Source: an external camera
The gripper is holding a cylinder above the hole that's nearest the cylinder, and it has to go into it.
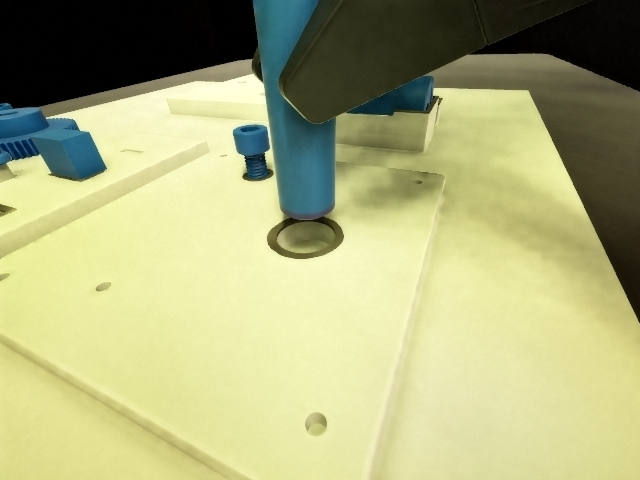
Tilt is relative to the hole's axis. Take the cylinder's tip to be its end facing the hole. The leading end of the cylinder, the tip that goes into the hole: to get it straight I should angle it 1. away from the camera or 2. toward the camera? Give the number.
2

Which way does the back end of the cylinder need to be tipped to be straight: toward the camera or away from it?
The back end needs to be tipped away from the camera.

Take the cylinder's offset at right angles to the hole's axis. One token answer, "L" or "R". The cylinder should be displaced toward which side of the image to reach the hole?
L

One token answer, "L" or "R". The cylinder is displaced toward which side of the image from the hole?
R

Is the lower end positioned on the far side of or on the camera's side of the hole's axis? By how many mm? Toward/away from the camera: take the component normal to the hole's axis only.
4.7 mm to the far side

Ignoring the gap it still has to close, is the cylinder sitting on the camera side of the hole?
No
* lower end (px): [307, 204]
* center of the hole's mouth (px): [305, 234]
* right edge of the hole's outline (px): [335, 232]
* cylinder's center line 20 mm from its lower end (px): [303, 136]
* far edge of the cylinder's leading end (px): [306, 190]
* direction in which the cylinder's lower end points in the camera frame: [0.03, 0.78, 0.63]
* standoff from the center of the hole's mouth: 7.1 mm
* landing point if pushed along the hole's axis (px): [309, 225]
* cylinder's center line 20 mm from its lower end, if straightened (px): [301, 134]
